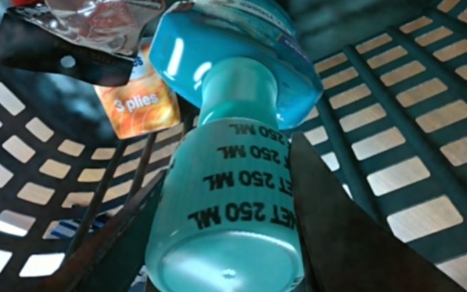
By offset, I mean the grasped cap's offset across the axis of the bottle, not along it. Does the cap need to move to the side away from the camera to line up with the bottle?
No

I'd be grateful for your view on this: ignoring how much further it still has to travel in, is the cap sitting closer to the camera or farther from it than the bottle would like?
farther

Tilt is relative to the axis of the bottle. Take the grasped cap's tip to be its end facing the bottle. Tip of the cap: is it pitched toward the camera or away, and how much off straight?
Toward, 2.2°

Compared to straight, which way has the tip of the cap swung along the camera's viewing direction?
Toward the camera
